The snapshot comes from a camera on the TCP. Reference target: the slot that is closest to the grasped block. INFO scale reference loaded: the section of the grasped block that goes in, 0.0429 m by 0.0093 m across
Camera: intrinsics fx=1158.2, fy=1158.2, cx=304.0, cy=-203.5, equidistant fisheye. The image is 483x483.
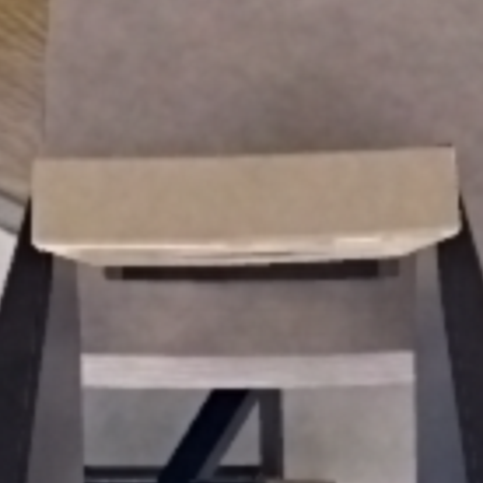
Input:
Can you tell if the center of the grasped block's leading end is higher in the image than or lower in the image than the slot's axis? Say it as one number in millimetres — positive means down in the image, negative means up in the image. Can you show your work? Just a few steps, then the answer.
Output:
Leading end at (247,230), slot at (251,249)
Gap along the axis ≈ 13.5 mm
Pushed straight in, it lands at (247,252)
Its miss has a component of 3.4 px down in the image
Scale that way ≈ 6.47 px/mm
Offset = 3.4 / 6.47 = 0.5 mm
So: +0.5
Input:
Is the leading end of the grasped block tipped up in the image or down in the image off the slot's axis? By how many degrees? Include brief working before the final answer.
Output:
Leading end at (247,230)
30 mm back along its center line: (248,212)
If it were straight, that would be at (247,166)
The difference has a component of 45.3 px down in the image
At about 8.45 px/mm, that's 45.3 / 8.45 = 5.4 mm
Its back end leans asin(5.4 / 30) = 10° that way, so its leading end points up in the image
So: 10° up
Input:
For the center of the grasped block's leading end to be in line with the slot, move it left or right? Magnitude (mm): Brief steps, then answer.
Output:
Leading end at (247,230), slot at (251,249)
Gap along the axis ≈ 13.5 mm
Pushed straight in, it lands at (247,252)
Its miss has a component of 3.5 px left
Scale that way ≈ 6.82 px/mm
Offset = 3.5 / 6.82 = 0.5 mm
So: 0.5 mm right
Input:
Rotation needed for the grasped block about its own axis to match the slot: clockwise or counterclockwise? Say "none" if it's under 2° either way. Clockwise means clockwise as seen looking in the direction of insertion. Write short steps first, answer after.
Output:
Across its leading end, its midline runs from (91,233) to (403,222)
Matched to the slot, that would run from (91,229) to (403,226)
So it's rolled about 1° counterclockwise
So: none
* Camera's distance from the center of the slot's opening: 17.4 cm
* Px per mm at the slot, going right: 6.8
